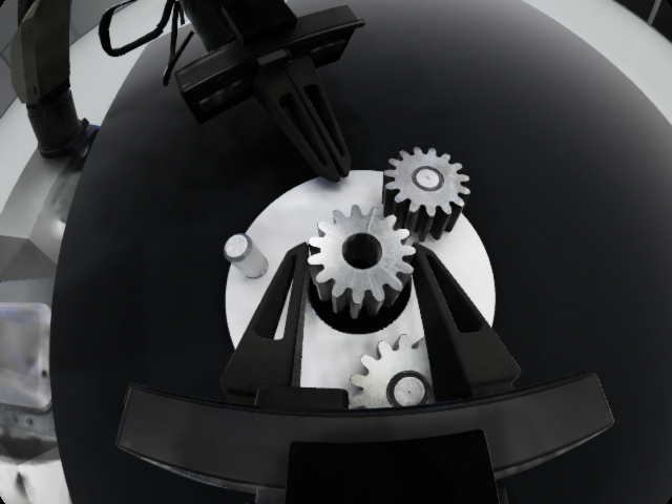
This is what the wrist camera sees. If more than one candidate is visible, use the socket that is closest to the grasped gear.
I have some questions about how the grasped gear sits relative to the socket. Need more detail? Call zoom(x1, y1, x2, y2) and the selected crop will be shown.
zoom(250, 230, 430, 410)
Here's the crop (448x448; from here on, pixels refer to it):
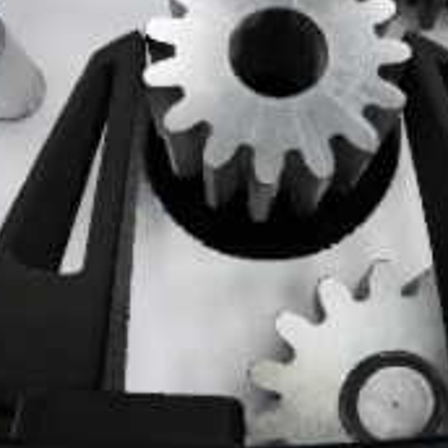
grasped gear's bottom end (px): (269, 110)
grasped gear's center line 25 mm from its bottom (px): (277, 54)
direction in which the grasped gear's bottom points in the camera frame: [0.02, 0.42, 0.91]
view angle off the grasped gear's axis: 20°
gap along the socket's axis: 3.7 mm
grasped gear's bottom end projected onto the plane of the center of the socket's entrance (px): (269, 116)
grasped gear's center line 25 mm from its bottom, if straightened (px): (263, 54)
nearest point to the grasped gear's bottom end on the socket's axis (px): (269, 123)
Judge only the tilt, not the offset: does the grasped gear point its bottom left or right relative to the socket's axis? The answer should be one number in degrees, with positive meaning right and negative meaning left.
-5
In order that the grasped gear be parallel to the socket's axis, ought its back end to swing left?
yes
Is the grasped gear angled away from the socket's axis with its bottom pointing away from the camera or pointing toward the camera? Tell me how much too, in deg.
0°
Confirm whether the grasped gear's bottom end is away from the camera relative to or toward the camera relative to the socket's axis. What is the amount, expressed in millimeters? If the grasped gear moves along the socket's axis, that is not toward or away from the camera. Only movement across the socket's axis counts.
away, 2.5 mm
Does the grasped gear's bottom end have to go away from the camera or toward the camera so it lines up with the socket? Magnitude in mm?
toward, 2.5 mm
